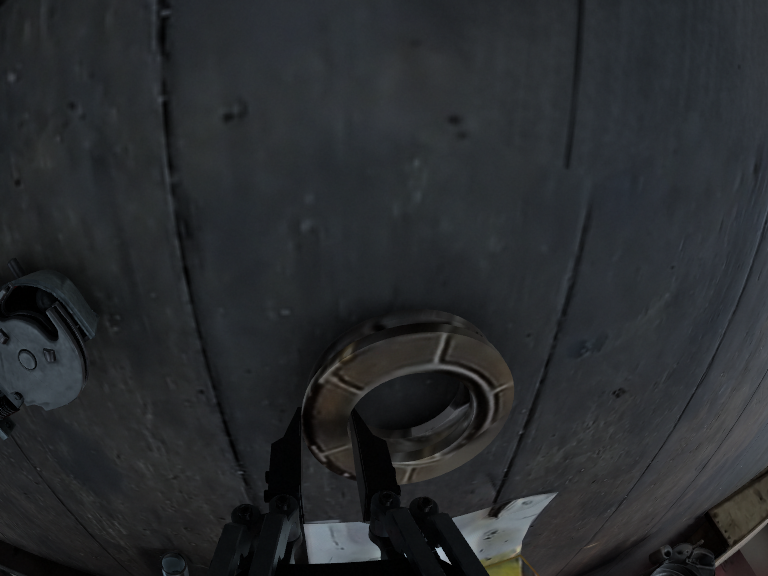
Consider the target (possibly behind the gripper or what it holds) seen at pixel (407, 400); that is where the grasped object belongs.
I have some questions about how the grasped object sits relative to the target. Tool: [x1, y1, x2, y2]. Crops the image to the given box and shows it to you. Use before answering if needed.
[240, 206, 610, 576]
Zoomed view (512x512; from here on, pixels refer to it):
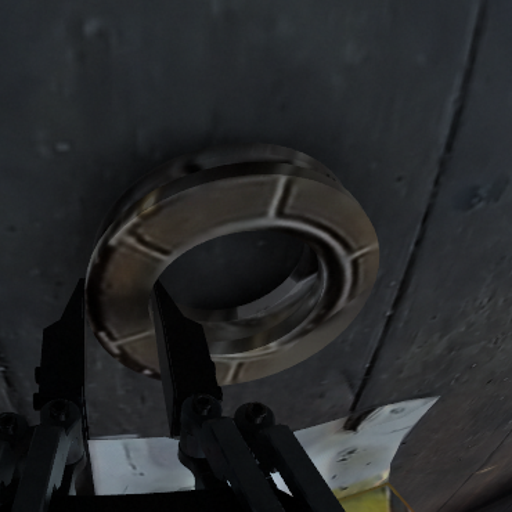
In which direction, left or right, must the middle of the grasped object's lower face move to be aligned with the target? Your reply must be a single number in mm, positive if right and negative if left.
+0.7
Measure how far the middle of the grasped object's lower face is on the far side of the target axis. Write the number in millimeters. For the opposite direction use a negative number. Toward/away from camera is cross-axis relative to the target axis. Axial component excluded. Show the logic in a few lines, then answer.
Leading end at (234, 285), target at (231, 269)
Gap along the axis ≈ 13.9 mm
Pushed straight on, it lands at (226, 259)
Its miss has a component of 10.7 px closer to the camera
Scale that way ≈ 1.86 px/mm
Offset = 10.7 / 1.86 = 5.8 mm
=> -5.8
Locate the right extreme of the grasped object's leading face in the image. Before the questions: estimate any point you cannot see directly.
(372, 240)
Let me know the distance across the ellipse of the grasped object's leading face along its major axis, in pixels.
292 px
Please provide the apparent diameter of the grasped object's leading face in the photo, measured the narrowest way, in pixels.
202 px
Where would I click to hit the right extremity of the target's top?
(360, 227)
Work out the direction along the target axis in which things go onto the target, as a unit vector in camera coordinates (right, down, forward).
[-0.16, -0.47, 0.87]
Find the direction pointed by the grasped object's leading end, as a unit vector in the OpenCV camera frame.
[-0.16, -0.46, 0.88]
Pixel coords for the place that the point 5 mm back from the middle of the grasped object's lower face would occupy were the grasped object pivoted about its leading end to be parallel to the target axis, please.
(237, 295)
